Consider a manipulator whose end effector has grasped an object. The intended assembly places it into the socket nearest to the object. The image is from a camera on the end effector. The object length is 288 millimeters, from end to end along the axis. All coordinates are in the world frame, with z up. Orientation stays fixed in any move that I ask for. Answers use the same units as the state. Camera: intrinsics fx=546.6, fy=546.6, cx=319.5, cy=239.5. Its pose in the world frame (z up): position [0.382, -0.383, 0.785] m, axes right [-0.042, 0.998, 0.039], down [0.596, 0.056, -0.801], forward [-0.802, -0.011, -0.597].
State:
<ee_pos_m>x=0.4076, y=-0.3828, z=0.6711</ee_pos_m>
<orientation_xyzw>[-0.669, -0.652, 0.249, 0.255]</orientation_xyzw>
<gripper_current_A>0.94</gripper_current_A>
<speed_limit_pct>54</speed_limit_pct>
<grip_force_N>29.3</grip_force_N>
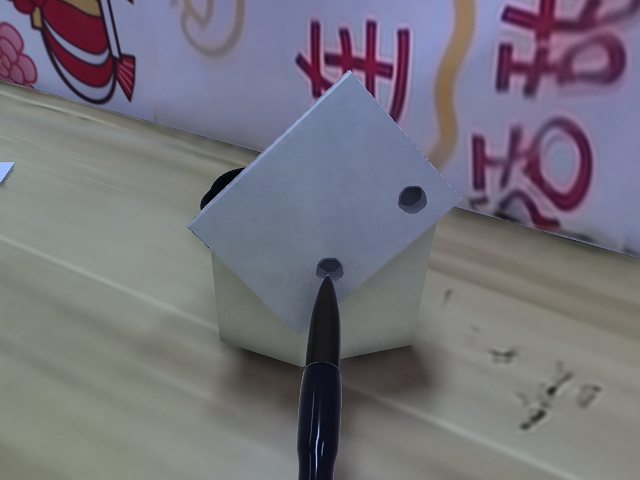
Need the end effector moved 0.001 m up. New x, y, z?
x=0.4076, y=-0.3828, z=0.6721
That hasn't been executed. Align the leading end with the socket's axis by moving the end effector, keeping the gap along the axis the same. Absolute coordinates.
x=0.4077, y=-0.3824, z=0.6709
